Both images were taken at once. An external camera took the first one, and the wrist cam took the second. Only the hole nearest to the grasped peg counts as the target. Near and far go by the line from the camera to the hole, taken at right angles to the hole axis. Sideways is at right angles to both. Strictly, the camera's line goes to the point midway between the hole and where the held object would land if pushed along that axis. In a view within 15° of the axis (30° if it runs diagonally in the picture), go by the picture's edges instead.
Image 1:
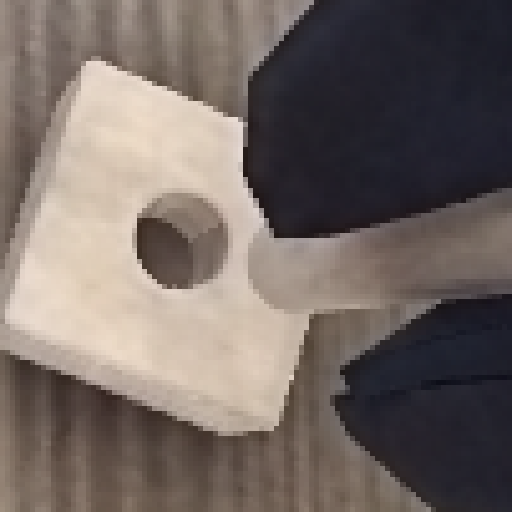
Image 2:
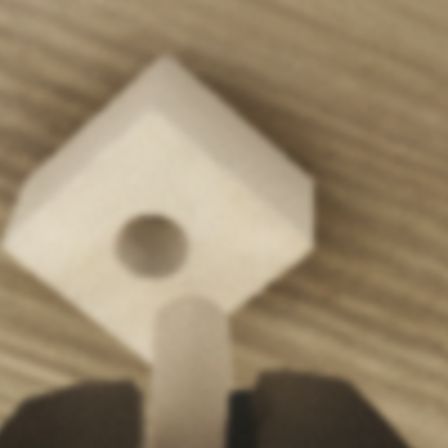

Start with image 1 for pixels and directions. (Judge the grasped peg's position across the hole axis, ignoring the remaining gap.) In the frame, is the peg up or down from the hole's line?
It's down from the line in the frame.

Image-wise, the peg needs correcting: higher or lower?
Higher

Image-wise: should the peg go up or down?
Up

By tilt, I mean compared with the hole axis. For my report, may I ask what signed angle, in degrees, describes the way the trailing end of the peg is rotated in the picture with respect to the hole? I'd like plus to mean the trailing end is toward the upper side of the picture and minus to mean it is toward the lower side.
-5°

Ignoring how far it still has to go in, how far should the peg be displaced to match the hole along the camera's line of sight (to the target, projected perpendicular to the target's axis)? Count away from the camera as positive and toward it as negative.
-2 mm

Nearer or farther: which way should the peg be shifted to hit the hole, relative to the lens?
Nearer

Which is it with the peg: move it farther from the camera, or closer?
Move it closer to the camera, 2 mm.
